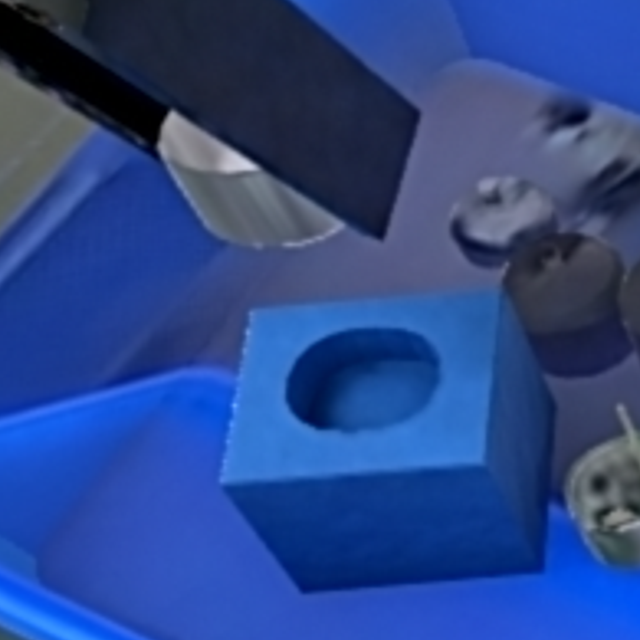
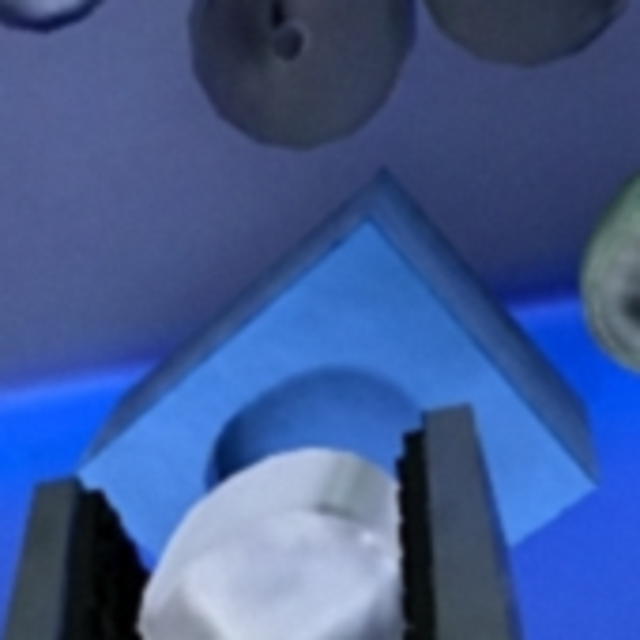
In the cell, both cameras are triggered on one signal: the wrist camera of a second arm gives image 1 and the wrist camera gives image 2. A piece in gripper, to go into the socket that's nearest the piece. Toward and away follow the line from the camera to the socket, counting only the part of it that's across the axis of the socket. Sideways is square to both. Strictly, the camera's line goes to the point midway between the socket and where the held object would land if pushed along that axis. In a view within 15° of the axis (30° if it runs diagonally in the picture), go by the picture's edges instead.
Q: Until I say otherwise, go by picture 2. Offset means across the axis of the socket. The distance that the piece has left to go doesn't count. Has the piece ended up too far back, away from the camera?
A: No
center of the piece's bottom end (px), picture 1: (287,198)
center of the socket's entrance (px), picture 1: (363,378)
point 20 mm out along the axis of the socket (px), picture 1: (313,294)
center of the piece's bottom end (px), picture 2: (299,566)
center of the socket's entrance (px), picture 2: (322,474)
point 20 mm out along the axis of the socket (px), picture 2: (305,537)
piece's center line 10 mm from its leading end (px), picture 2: (287,609)
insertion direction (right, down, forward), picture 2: [0.12, -0.43, 0.90]
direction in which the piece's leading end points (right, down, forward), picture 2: [0.13, -0.43, 0.89]
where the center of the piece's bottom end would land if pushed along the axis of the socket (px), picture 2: (331,442)
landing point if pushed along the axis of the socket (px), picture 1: (384,367)
